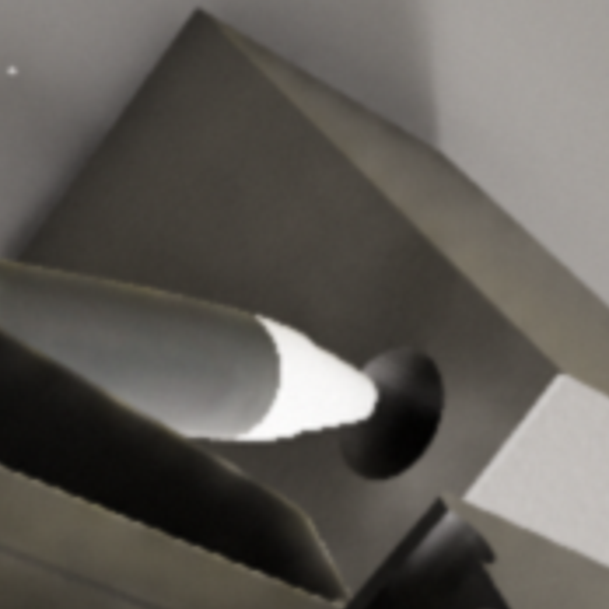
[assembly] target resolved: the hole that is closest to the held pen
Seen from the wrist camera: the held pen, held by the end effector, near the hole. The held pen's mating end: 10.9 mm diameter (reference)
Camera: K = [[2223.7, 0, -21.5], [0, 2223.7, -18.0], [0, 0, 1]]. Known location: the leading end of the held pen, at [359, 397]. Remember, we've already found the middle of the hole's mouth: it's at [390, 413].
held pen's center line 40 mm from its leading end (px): [53, 342]
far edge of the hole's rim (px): [347, 392]
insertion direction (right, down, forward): [0.76, 0.43, 0.48]
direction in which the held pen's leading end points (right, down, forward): [0.69, 0.23, 0.68]
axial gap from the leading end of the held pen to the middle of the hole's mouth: 1.5 mm
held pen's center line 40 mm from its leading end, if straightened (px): [13, 223]
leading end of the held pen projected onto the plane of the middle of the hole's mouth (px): [371, 403]

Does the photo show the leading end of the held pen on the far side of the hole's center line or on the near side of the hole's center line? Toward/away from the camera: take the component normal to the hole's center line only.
far side

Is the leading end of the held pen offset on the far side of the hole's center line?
yes

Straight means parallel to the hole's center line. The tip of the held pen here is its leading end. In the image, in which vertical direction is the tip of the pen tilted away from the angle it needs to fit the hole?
Up

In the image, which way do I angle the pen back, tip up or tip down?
Tip down

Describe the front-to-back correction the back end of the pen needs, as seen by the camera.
Leaning away from the camera

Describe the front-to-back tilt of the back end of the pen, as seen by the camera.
Leaning toward the camera
